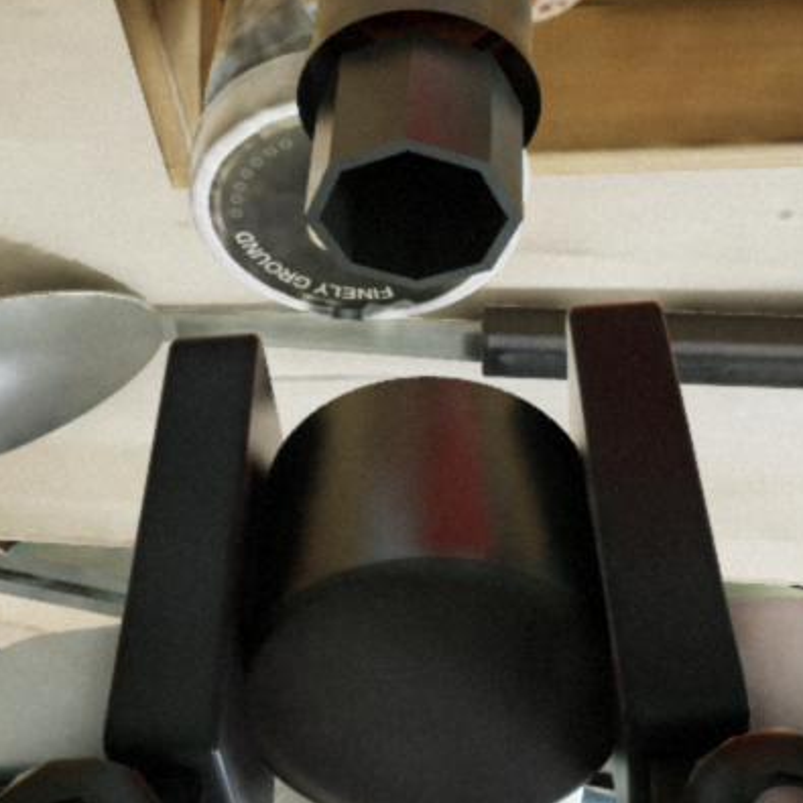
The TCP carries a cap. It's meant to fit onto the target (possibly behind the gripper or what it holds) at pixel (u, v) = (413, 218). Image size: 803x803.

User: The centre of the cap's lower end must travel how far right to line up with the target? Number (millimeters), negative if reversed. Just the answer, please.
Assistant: -2.6

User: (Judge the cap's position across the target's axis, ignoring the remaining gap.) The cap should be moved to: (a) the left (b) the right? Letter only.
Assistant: a

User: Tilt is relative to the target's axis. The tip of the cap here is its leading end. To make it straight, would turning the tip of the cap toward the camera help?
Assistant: Yes

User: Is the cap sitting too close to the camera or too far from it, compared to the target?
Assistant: Too close

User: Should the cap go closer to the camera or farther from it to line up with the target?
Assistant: Farther

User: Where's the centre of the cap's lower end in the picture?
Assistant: [428, 508]

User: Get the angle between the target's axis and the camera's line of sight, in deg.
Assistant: 47°

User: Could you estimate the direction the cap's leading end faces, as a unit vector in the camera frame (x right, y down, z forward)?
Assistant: [0.04, -0.53, 0.85]

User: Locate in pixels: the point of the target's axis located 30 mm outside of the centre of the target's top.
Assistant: [398, 476]

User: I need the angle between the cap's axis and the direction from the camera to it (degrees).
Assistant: 42°

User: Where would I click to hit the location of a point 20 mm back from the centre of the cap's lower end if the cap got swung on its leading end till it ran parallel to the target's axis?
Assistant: [417, 755]

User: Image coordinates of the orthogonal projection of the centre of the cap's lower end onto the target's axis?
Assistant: [394, 544]
